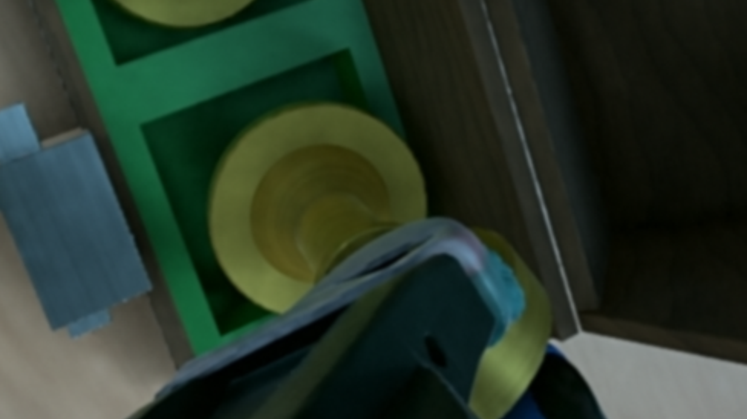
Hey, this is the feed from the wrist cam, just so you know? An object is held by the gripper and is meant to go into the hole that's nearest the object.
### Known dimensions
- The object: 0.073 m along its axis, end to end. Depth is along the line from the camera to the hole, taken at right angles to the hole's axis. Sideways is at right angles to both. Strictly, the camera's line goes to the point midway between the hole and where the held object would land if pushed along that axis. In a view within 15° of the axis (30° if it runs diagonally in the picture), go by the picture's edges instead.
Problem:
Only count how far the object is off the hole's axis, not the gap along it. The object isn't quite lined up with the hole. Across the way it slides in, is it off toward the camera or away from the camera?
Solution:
away
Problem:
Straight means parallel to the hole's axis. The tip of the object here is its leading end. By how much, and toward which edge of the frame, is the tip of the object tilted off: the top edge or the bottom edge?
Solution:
8° toward the top edge
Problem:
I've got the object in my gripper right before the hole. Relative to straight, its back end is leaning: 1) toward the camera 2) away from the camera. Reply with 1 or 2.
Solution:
1
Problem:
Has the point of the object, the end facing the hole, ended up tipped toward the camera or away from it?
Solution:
Away from it
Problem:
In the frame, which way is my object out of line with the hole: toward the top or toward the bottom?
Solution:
bottom
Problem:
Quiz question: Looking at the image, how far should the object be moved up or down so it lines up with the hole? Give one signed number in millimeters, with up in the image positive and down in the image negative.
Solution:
+1 mm
